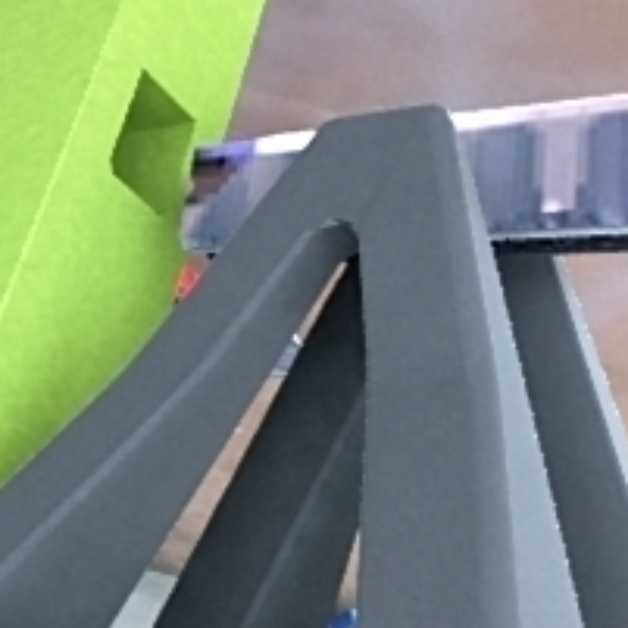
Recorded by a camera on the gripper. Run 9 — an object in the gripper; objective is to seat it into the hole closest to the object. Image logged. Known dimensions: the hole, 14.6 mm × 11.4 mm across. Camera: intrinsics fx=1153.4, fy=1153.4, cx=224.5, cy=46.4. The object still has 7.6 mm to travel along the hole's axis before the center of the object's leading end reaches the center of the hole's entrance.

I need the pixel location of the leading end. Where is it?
(211, 209)

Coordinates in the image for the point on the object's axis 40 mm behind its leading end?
(542, 174)

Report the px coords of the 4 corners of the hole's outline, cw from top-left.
(143, 67), (196, 121), (164, 220), (106, 168)

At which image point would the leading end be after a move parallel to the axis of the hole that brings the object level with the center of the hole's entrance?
(160, 215)

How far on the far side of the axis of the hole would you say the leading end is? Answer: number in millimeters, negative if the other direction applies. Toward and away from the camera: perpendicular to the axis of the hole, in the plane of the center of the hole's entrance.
-0.7

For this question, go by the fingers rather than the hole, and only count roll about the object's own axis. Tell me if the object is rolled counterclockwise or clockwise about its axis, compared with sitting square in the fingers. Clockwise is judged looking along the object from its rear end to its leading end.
counterclockwise

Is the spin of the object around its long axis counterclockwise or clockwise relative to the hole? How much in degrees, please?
counterclockwise, 12°
